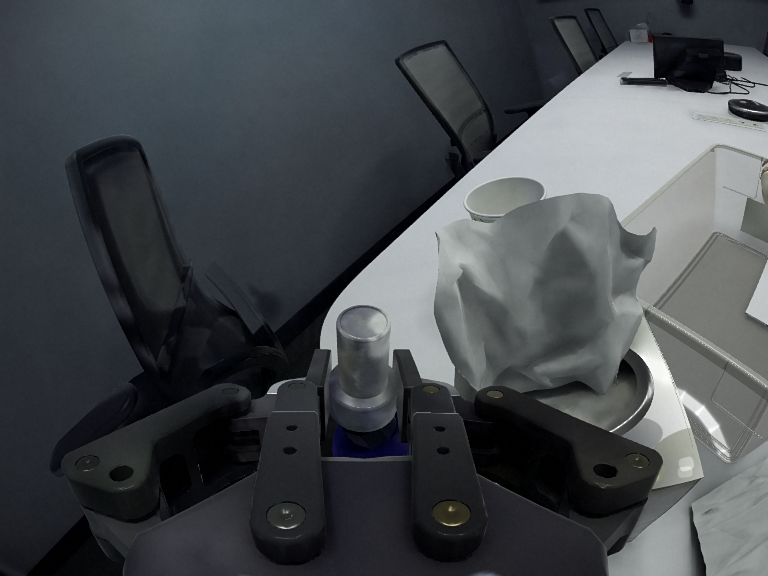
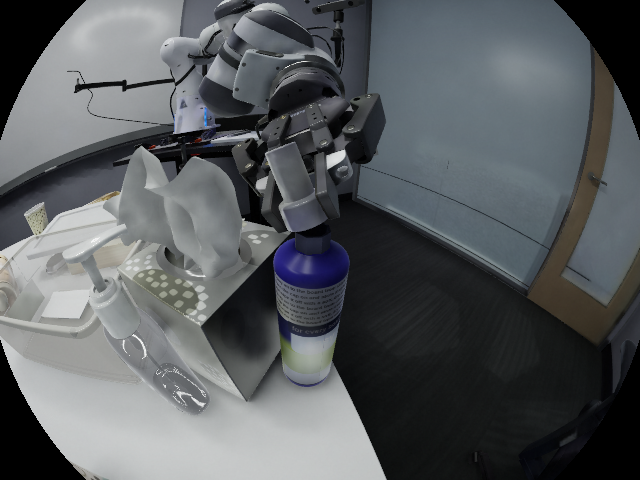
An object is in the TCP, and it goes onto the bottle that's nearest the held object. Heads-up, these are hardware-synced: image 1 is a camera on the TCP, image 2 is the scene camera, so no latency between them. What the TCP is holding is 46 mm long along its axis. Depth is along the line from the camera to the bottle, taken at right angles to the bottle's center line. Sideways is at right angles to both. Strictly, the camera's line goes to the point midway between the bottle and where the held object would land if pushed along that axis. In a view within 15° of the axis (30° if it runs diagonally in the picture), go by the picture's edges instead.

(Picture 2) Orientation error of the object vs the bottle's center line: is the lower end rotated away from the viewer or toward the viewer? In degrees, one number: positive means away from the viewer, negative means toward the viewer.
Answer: -4
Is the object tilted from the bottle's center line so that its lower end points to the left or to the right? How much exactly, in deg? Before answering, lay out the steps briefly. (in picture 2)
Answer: Lower end at [308, 219]
30 mm back along its center line: [290, 173]
If it were straight, that would be at [310, 171]
The difference has a component of 20.2 px to the left
At about 1.8 px/mm, that's 20.2 / 1.8 = 11.2 mm
Its top leans asin(11.2 / 30) = 22° that way, so its lower end points to the right
Answer: Right, 22 degrees
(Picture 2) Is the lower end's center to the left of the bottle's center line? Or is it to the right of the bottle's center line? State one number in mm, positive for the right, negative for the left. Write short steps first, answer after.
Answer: Lower end at [308, 219], bottle at [312, 228]
Gap along the axis ≈ 6.0 mm
Pushed straight on, it lands at [308, 228]
Its miss has a component of 4.1 px to the left
Scale that way ≈ 1.63 px/mm
Offset = 4.1 / 1.63 = 2.5 mm
Answer: -2.5
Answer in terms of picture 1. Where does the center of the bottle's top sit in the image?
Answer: [362, 413]
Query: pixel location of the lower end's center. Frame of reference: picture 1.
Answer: [362, 403]
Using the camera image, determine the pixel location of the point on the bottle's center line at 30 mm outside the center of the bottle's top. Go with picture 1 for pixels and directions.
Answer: [332, 371]
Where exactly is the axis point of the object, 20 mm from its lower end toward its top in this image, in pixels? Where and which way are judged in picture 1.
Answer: [363, 372]
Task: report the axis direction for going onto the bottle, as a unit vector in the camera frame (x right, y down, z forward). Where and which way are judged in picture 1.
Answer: [0.34, 0.75, 0.57]
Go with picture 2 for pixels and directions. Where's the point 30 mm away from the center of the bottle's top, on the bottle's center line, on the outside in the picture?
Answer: [314, 181]
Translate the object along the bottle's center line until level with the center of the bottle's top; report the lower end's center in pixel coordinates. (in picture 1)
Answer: [368, 411]
